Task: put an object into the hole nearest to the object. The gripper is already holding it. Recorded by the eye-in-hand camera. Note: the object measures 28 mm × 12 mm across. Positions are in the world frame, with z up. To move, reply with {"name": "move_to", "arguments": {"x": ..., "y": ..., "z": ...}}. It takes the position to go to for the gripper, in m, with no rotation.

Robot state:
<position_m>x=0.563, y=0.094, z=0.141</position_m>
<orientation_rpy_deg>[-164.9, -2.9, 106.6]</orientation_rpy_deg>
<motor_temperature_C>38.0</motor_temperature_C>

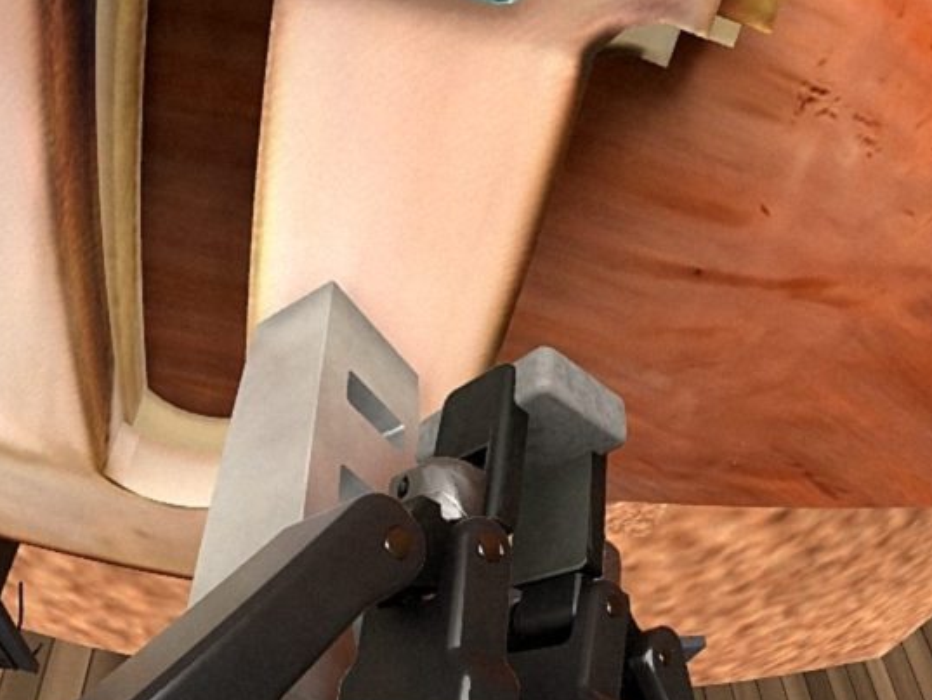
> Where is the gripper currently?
x=0.563, y=0.094, z=0.141
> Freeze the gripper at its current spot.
{"name": "move_to", "arguments": {"x": 0.563, "y": 0.094, "z": 0.141}}
